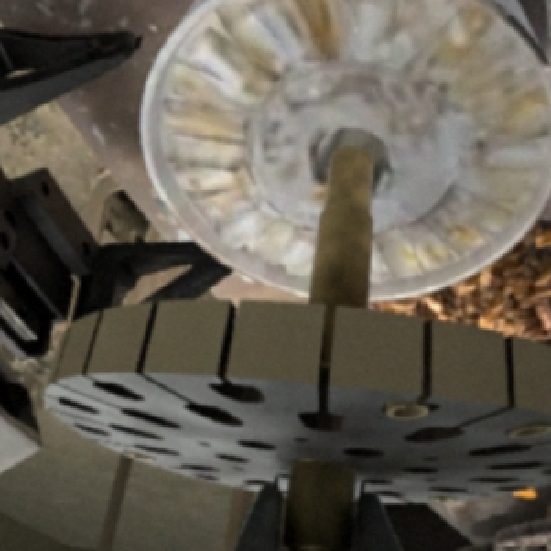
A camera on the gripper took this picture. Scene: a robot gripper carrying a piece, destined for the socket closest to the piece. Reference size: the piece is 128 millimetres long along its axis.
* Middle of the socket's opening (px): [351, 162]
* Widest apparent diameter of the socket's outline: 82 px
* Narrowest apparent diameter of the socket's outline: 64 px
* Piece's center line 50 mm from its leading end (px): [337, 312]
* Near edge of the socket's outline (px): [353, 128]
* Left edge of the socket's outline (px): [310, 159]
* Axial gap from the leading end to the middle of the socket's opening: 2.1 mm
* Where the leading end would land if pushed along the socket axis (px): [352, 155]

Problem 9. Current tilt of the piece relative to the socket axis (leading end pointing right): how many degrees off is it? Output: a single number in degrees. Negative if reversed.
2

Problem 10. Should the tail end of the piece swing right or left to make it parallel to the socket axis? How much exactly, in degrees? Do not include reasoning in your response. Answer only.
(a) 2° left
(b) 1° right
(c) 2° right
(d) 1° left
c

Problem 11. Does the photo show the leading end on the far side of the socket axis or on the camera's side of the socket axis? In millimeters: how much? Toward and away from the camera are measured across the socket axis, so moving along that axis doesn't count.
Camera's side, 2.7 mm

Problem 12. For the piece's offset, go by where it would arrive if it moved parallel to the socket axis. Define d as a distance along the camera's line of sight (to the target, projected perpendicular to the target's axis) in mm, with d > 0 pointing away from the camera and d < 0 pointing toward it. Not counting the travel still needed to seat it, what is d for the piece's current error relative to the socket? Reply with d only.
-2.7

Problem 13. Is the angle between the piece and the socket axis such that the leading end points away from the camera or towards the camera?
Towards

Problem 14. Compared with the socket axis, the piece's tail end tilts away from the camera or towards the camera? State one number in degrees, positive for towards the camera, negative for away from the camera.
-13
